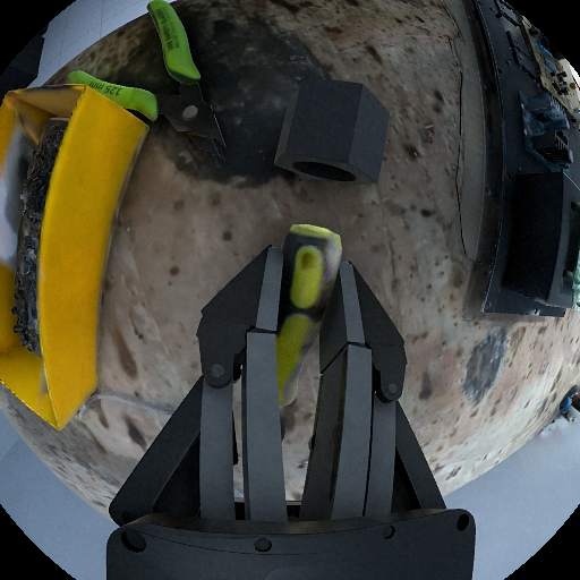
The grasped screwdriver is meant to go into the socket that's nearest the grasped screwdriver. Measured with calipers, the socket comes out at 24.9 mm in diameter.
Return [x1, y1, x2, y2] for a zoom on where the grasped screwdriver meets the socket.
[70, 110, 430, 470]
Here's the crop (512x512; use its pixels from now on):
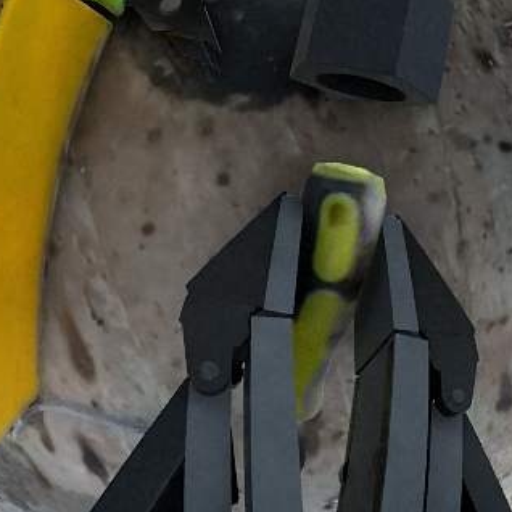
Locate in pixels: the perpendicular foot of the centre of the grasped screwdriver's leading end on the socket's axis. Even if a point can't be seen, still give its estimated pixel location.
(344, 164)
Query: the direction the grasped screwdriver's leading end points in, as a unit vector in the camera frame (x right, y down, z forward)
[0.20, -0.94, -0.29]
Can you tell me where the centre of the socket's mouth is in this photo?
(360, 88)
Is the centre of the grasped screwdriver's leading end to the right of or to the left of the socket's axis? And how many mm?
Right, 1.7 mm
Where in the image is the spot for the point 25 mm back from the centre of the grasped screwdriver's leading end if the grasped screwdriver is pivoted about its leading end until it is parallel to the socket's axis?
(331, 252)
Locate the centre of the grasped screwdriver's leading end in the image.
(350, 165)
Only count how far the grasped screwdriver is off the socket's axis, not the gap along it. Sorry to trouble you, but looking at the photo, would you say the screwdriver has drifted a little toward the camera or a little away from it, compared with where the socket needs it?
away
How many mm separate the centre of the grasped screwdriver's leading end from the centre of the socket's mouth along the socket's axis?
21.0 mm
